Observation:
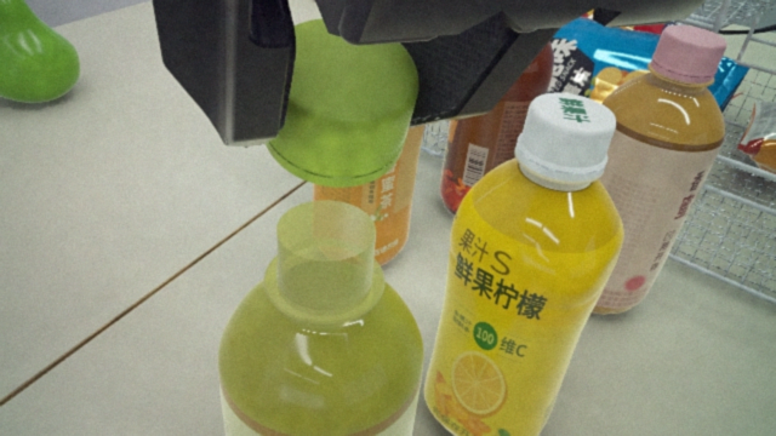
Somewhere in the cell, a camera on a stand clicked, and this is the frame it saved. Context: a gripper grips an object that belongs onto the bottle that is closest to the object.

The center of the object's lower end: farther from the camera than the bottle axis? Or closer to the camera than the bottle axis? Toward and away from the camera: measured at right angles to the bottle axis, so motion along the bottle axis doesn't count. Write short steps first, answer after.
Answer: Lower end at (334, 132), bottle at (326, 228)
Gap along the axis ≈ 29.1 mm
Pushed straight on, it lands at (330, 240)
Its miss has a component of 11.7 px closer to the camera
Scale that way ≈ 2.59 px/mm
Offset = 11.7 / 2.59 = 4.5 mm
=> Closer
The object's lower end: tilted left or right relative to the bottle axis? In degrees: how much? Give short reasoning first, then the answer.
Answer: Lower end at (334, 132)
10 mm back along its center line: (339, 97)
If it were straight, that would be at (335, 87)
The difference has a component of 3.8 px right
At about 5.11 px/mm, that's 3.8 / 5.11 = 0.7 mm
Its tail end leans asin(0.7 / 10) = 4° that way, so its lower end points left
=> 4° left
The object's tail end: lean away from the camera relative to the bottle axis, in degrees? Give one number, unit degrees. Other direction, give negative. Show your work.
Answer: If it were straight, the object would be seen about 61° from end-on
It's seen about 42° from end-on
Its tail end leans 61 - 42 = 19° closer to the camera, so its lower end points farther from the camera
=> -19
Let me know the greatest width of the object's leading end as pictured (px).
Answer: 141
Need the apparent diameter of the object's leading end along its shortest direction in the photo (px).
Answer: 105
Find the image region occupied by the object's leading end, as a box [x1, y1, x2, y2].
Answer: [262, 82, 402, 188]
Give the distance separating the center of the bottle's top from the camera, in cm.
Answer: 14.5 cm
